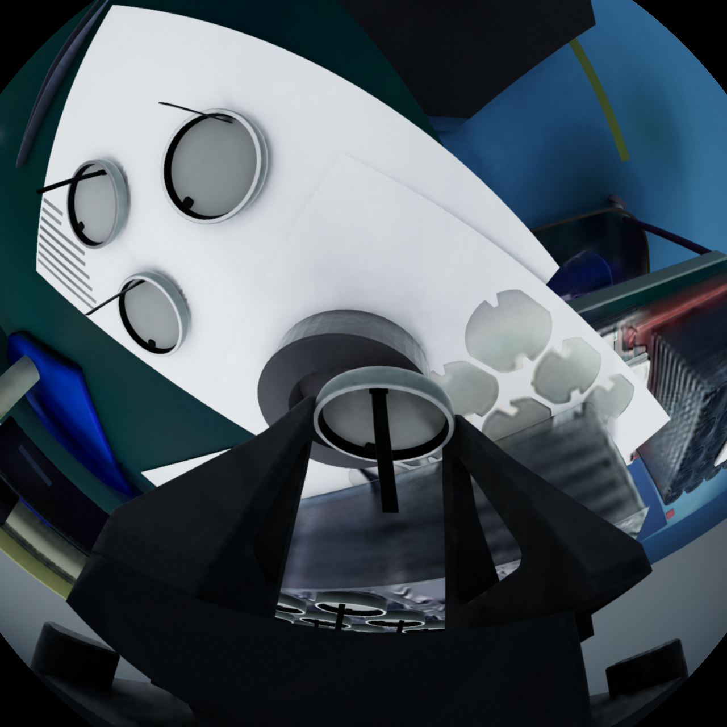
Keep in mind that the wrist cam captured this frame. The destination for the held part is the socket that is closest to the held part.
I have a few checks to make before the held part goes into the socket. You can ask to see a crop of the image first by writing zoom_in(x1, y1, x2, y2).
zoom_in(210, 260, 660, 710)
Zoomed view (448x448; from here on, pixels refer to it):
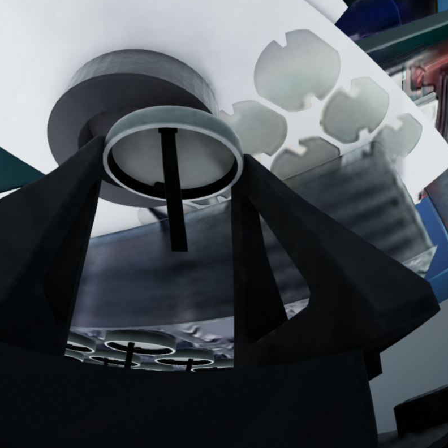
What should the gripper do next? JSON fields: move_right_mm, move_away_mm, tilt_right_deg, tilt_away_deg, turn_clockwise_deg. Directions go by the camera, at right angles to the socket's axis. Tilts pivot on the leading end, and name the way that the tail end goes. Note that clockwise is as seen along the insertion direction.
{"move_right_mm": -15.6, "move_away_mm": 22.4, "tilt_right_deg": 0, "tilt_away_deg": -11, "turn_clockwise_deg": 0}
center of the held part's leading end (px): (173, 148)
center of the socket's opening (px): (132, 153)
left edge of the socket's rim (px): (77, 144)
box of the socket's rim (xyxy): [78, 107, 189, 190]
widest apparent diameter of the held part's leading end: 129 px
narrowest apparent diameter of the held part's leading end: 79 px
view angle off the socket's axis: 44°
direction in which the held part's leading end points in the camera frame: [0.11, -0.71, 0.70]
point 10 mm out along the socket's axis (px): (129, 170)
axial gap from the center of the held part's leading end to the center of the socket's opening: 17.3 mm
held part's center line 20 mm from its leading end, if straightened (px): (170, 192)
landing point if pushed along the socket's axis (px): (175, 119)
